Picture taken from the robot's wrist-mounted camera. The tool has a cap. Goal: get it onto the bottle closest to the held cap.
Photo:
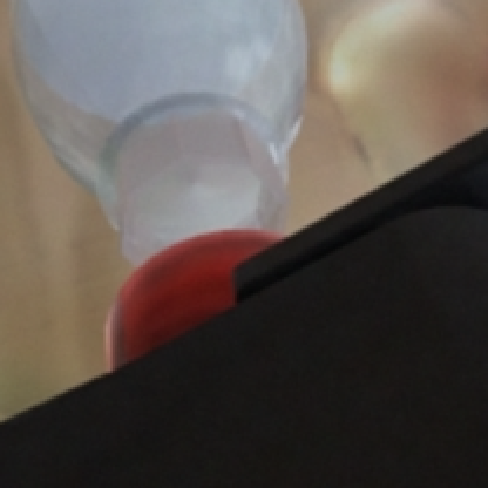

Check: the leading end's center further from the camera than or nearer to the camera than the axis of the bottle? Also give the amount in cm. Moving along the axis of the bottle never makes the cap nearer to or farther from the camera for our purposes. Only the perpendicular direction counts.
0.21 cm nearer
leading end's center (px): [231, 330]
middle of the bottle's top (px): [205, 228]
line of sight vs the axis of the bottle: 34.8°
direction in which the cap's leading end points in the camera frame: [-0.16, -0.53, 0.84]
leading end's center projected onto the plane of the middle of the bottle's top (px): [201, 217]
